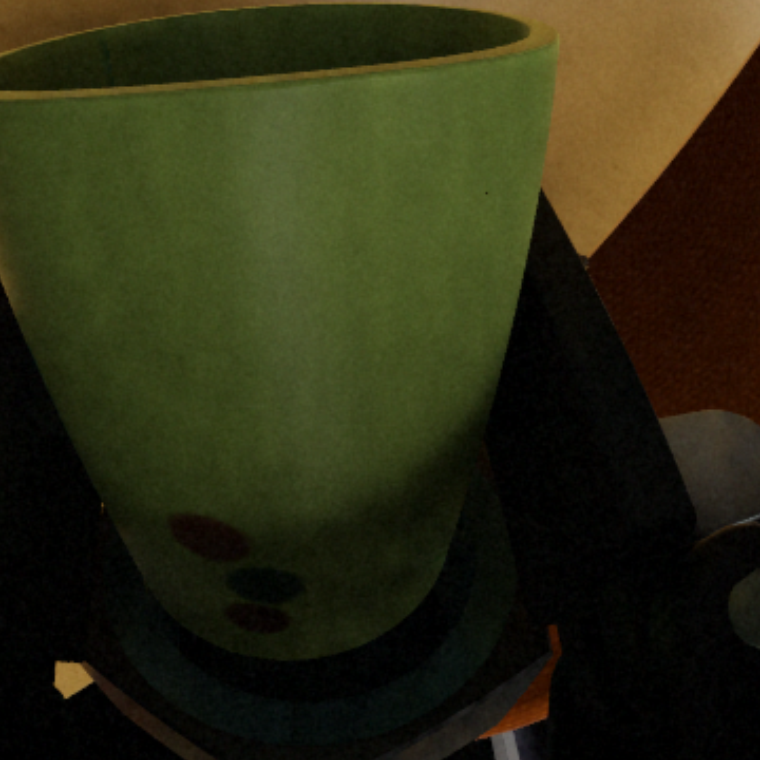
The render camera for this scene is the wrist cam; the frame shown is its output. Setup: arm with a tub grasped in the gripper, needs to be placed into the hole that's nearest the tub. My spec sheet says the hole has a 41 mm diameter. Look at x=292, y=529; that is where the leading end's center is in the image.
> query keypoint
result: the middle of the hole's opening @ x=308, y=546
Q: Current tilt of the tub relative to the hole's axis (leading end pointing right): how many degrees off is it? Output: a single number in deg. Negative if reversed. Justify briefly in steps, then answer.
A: Leading end at x=292, y=529
50 mm back along its center line: x=252, y=98
If it were straight, that would be at x=262, y=111
The difference has a component of 10.7 px left
At about 13.62 px/mm, that's 10.7 / 13.62 = 0.8 mm
Its rear end leans asin(0.8 / 50) = 1° that way, so its leading end points right
=> 1
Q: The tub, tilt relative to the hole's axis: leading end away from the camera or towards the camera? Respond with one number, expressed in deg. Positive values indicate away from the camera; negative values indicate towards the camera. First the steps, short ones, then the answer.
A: If it were straight, the tub would be seen about 33° from end-on
It's seen about 38° from end-on
Its rear end leans 38 - 33 = 5° away from the camera, so its leading end points towards the camera
=> -5
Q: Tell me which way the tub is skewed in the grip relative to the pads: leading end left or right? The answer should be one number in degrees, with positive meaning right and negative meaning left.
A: -2
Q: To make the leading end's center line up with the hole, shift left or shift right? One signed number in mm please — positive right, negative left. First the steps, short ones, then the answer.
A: Leading end at x=292, y=529, hole at x=308, y=546
Gap along the axis ≈ 4.0 mm
Pushed straight in, it lands at x=294, y=547
Its miss has a component of 14.3 px left
Scale that way ≈ 8.19 px/mm
Offset = 14.3 / 8.19 = 1.7 mm
=> 1.7
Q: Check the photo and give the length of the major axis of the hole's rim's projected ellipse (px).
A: 333 px
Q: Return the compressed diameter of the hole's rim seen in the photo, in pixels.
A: 271 px
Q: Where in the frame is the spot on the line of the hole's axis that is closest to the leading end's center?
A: x=307, y=529
